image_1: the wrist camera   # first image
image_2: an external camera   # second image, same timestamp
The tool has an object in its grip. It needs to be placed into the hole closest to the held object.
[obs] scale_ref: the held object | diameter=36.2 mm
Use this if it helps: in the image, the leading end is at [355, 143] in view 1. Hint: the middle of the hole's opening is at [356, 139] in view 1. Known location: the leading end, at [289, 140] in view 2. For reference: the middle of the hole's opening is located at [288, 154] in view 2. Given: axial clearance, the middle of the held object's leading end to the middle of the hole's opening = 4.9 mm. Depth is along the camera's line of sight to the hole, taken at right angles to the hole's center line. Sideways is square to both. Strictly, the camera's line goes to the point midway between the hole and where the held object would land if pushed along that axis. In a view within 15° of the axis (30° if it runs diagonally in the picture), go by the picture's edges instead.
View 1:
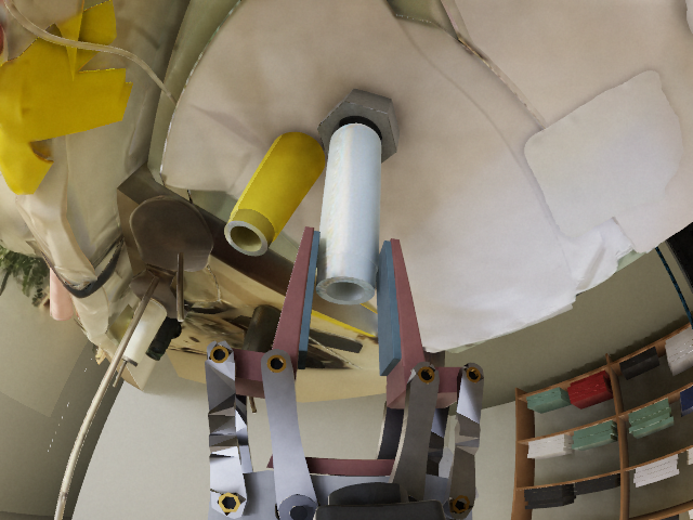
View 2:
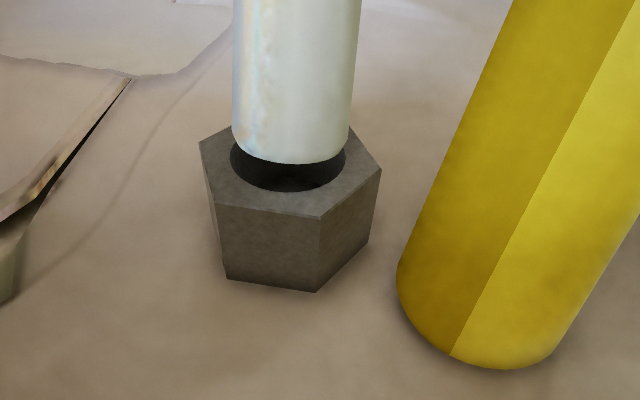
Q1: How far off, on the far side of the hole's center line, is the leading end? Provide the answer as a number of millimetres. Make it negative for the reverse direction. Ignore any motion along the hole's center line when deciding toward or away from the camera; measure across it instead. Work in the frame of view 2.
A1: +0.6

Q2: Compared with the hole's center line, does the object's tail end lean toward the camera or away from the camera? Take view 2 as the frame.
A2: Away

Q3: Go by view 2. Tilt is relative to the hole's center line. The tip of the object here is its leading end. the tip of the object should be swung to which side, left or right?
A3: right

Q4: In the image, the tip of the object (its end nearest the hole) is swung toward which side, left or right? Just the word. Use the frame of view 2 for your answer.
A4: left
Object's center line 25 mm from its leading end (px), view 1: [354, 163]
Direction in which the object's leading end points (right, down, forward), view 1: [0.06, -0.82, 0.56]
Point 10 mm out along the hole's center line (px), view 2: [288, 128]
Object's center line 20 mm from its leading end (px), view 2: [293, 77]
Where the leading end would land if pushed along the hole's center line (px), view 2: [289, 153]
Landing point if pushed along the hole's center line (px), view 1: [357, 140]

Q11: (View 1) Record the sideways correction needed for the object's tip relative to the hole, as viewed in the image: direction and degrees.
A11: Right, 10.4°

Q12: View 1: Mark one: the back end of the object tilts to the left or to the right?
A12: right

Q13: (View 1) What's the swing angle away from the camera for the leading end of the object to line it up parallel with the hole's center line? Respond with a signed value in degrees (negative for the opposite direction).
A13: +5.1

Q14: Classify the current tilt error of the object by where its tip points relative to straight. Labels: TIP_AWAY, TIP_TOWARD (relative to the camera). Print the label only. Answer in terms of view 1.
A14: TIP_TOWARD
